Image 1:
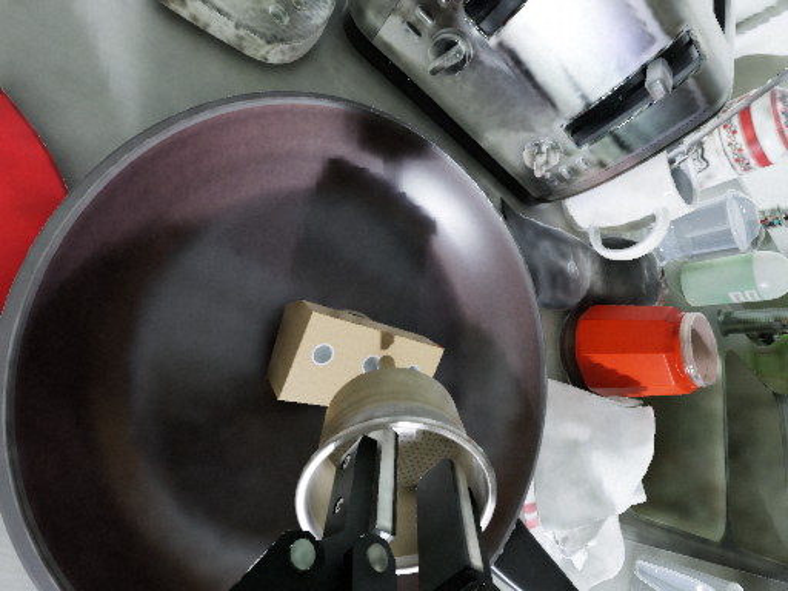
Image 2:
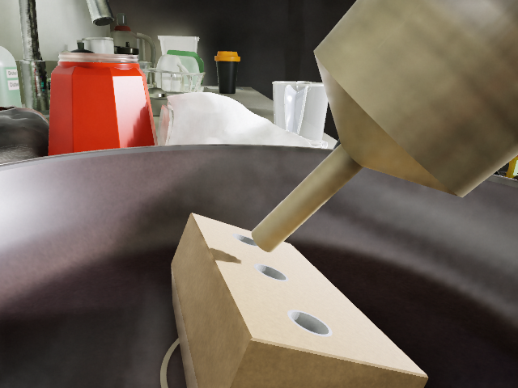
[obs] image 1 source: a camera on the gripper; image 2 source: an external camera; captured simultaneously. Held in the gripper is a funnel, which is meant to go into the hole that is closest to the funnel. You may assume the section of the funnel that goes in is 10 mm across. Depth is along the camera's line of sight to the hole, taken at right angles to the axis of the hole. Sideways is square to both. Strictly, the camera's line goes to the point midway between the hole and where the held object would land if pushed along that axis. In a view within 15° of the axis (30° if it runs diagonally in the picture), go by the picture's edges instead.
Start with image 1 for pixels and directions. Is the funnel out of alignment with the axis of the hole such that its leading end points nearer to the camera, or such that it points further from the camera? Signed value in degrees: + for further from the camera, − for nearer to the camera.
17
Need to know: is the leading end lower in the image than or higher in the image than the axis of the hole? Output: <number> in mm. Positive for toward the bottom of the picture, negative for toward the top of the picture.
-6.9
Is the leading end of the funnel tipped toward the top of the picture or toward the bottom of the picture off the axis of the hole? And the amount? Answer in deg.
Up, 21°
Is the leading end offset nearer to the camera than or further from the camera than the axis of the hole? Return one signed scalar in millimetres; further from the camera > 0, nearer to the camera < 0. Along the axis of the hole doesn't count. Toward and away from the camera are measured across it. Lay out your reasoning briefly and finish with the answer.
Image 1: leading end at (386, 362), hole at (371, 364)
Image 2: leading end at (262, 240), hole at (271, 272)
Let g be the gap along the axis, d the offset away from image 1's camera, and s the offset downward in image 1
s ≈ -6.9 mm
In image 1 it looks 6.0 mm out along the axis: 0.61 g + 0.8 d + 0.02 s = 6.0
In image 2 it looks 8.7 mm out along the axis: 0.96 g + 0.27 d + 0.02 s = 8.7
Solving: g = 9.0 mm, d = 0.8 mm
Answer: 0.8
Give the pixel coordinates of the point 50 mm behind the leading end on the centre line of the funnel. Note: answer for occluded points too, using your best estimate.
(390, 416)
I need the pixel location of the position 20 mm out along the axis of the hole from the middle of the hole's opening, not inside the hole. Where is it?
(387, 379)
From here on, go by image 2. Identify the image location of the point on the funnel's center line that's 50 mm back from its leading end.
(370, 137)
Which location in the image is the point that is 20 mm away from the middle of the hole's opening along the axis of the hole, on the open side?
(293, 219)
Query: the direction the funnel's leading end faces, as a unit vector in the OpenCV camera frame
[-0.64, 0.66, 0.39]
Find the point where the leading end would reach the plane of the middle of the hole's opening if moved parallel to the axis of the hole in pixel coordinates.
(253, 264)
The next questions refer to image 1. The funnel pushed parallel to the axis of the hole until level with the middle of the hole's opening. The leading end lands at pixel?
(379, 357)
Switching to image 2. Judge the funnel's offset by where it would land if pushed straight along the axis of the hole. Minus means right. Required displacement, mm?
-6.9 mm
